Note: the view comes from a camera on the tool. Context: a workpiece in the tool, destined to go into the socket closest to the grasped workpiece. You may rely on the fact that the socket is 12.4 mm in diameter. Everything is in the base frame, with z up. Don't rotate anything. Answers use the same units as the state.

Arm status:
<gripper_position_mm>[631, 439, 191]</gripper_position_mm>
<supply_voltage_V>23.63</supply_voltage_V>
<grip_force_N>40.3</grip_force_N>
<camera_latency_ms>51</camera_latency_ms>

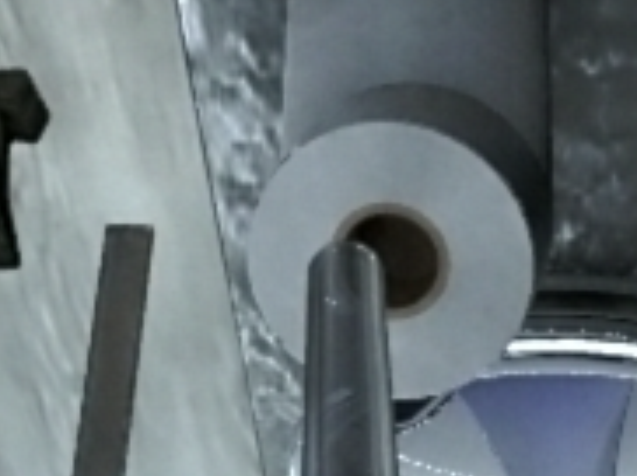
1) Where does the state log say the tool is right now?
[631, 439, 191]
